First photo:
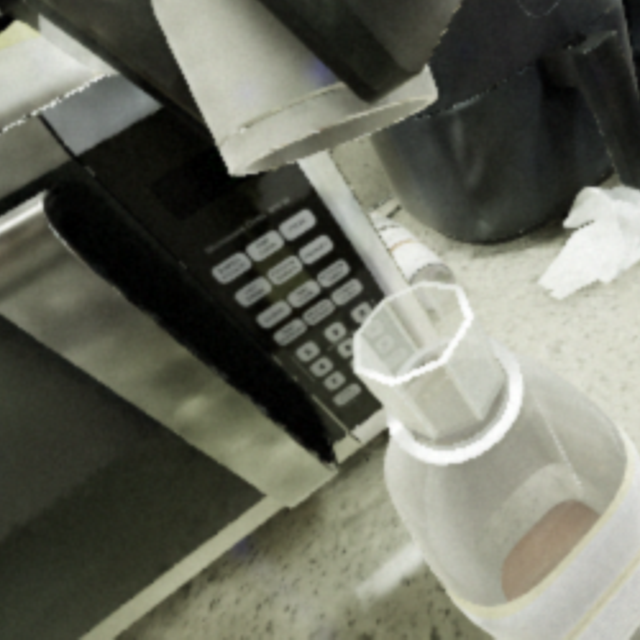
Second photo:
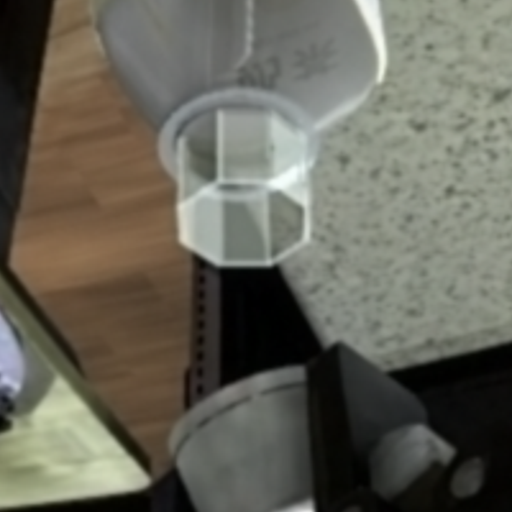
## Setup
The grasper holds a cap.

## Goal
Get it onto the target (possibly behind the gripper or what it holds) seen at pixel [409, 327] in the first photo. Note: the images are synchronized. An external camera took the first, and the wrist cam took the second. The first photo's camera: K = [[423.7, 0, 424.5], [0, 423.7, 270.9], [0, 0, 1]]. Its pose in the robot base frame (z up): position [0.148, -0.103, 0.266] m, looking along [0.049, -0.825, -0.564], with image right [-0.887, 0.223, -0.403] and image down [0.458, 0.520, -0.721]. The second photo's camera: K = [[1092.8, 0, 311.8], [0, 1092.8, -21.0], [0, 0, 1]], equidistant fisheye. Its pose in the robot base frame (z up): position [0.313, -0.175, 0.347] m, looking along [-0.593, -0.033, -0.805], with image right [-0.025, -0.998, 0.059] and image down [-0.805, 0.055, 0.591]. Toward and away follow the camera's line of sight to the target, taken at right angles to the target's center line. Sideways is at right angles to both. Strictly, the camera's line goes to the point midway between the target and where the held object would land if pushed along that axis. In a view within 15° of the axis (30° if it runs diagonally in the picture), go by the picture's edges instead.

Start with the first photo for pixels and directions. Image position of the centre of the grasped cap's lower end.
(339, 139)
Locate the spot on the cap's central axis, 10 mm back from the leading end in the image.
(309, 70)
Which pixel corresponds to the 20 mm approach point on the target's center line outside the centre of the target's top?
(359, 250)
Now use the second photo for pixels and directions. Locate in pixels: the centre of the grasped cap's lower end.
(255, 414)
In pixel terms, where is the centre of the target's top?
(244, 225)
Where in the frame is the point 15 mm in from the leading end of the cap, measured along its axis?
(290, 489)
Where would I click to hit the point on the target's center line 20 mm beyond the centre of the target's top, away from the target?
(246, 311)
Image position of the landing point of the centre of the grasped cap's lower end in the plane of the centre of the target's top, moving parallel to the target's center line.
(250, 246)
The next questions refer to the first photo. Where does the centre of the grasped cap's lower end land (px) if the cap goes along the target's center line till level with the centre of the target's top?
(438, 310)
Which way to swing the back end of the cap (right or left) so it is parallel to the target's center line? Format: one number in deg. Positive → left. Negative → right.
7.4
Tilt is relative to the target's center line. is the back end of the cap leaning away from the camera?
yes
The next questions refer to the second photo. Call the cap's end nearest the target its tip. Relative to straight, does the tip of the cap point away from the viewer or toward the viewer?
toward
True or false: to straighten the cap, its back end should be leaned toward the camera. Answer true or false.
true
